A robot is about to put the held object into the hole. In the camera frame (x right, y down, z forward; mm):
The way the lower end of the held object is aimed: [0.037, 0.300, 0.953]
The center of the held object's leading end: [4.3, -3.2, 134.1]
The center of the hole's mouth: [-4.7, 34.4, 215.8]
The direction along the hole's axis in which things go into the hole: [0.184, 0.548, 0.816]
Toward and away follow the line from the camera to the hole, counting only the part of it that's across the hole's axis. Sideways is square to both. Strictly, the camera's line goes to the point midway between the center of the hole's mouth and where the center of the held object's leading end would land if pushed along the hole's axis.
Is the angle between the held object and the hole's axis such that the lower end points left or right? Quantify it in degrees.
Left, 2 degrees
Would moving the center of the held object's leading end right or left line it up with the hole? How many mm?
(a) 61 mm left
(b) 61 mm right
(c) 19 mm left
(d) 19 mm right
c
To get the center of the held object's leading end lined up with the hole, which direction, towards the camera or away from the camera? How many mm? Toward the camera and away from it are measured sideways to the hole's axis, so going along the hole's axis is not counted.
Away, 22 mm
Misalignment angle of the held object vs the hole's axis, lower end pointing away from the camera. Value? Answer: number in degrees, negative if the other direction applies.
+18
